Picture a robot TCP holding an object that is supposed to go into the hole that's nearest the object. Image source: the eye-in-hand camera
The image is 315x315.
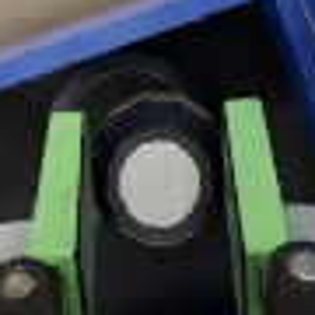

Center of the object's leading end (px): (159, 157)
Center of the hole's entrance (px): (130, 140)
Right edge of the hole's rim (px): (200, 146)
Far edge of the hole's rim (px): (124, 212)
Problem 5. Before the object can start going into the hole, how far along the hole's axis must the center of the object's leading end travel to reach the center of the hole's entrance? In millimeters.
Hard to tell from this far: probably 0 to 18 mm. A closer look would settle it.
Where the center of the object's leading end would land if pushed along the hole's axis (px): (159, 150)
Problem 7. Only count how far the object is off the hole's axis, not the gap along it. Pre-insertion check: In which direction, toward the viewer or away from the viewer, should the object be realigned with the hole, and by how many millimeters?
Toward the viewer, 2 mm
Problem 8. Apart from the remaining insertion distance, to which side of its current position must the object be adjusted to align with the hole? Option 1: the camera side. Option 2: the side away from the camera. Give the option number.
1
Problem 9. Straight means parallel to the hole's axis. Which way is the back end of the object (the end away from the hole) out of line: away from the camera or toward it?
Toward it
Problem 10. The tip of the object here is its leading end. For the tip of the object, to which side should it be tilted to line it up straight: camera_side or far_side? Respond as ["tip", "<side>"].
["tip", "camera_side"]
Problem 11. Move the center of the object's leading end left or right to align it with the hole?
Left
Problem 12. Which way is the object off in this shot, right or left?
It's off to the right.
